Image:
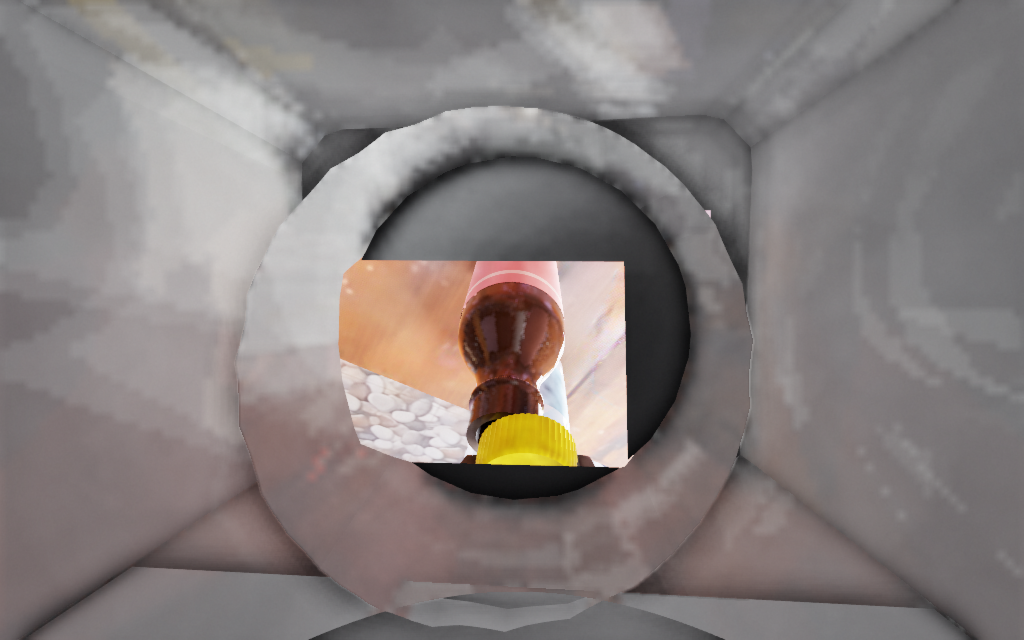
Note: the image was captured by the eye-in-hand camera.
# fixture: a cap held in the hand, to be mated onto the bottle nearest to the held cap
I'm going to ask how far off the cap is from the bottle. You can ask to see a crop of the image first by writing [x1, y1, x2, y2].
[420, 310, 640, 530]
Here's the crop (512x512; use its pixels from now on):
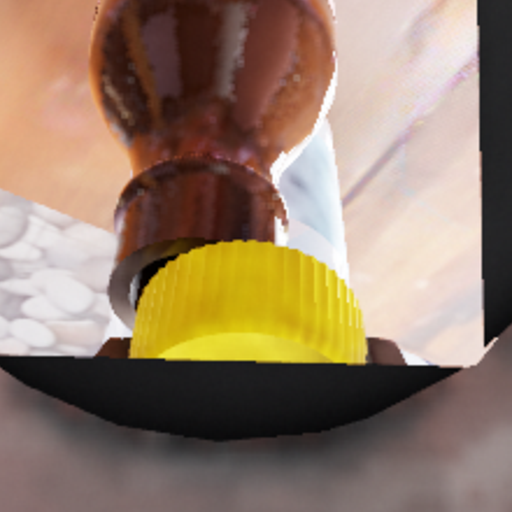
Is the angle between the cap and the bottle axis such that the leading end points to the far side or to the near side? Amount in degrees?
far side, 6°
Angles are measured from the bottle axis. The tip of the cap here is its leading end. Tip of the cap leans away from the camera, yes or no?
Yes
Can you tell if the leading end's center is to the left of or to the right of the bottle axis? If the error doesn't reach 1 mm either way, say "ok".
right
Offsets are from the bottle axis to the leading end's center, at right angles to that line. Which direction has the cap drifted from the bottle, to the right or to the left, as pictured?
It has drifted to the right.
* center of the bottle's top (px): (195, 298)
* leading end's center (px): (249, 325)
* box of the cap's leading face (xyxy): [136, 239, 363, 401]
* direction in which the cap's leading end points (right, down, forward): [0.06, -0.47, 0.88]
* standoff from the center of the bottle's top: 4.4 mm
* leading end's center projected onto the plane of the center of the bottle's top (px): (249, 299)
